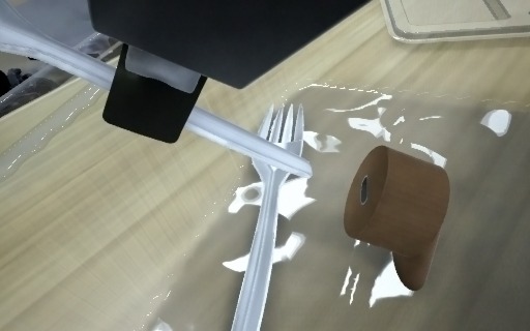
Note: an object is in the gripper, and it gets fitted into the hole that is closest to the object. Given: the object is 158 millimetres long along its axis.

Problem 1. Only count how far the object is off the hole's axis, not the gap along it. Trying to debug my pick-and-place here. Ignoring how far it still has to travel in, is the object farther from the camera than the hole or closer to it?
Farther

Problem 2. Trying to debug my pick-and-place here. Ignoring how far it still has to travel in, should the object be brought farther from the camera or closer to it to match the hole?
Closer

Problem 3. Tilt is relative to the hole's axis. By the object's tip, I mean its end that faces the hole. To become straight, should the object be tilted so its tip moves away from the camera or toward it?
It should be tilted so its tip moves toward the camera.

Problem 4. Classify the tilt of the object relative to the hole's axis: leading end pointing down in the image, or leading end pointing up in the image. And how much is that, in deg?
down, 3 deg

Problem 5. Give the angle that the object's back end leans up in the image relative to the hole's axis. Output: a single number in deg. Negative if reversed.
3

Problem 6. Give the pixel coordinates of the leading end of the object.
(311, 171)

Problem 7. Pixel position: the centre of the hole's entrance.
(364, 190)

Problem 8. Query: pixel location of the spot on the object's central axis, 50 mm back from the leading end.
(182, 117)

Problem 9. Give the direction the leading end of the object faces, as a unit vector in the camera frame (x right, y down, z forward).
[0.84, 0.34, 0.43]

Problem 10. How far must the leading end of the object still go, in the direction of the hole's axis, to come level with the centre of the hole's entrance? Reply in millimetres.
19.6 mm

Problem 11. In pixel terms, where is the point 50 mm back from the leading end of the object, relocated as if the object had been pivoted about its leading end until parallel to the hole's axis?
(178, 123)

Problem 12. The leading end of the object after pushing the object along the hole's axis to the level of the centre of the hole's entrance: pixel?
(361, 189)

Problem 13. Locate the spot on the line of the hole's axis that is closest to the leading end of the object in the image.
(312, 172)
